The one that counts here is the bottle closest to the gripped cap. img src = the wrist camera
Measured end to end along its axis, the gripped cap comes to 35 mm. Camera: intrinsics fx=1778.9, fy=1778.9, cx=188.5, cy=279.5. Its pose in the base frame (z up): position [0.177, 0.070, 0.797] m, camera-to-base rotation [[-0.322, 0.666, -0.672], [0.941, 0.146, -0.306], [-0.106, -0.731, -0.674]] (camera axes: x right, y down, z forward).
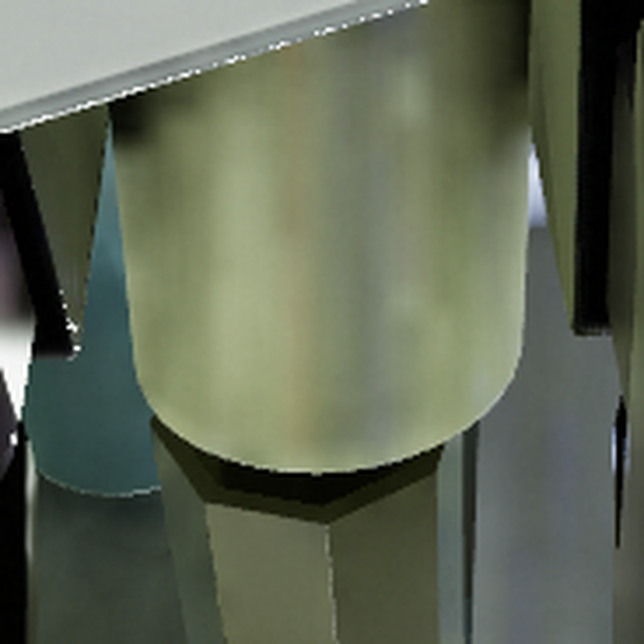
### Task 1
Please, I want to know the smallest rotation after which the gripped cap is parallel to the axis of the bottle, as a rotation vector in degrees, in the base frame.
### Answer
[-2, 8, 0]
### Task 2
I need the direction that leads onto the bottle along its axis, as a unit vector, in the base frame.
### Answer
[0.00, 0.00, -1.00]
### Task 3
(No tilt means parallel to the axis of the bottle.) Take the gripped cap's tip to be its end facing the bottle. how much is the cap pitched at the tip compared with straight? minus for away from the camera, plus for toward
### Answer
+9°
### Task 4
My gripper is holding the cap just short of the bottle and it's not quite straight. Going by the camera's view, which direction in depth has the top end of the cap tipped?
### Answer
Away from the camera
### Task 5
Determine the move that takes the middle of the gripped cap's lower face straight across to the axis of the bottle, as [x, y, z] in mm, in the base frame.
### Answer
[0.7, -1.6, 0.0]
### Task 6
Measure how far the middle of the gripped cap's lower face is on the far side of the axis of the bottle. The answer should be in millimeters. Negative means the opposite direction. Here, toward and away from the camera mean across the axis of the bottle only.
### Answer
0
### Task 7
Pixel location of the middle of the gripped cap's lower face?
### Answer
(328, 356)
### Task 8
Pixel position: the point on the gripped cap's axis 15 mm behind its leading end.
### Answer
(315, 156)
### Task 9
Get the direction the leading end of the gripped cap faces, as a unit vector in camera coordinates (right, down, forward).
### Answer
[0.09, 0.82, 0.56]
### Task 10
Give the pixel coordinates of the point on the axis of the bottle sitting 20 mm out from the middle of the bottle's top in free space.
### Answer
(284, 170)
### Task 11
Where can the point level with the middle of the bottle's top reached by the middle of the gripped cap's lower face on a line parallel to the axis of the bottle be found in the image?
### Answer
(331, 400)
